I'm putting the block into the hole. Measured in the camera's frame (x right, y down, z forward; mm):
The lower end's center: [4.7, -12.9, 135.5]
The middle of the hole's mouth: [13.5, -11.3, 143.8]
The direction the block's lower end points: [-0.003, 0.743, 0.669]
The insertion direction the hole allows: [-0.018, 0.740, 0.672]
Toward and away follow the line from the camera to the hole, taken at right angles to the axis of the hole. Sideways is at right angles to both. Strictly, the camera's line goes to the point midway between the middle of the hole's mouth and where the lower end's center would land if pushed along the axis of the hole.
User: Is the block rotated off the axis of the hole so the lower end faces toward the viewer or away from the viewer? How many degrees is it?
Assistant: 0.2° toward
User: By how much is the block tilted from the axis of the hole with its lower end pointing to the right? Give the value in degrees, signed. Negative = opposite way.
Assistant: +0.9
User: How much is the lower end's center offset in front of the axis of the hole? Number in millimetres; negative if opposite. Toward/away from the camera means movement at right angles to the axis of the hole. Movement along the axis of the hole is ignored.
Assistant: +6
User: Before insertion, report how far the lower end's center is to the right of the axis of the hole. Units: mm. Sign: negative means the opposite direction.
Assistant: -8
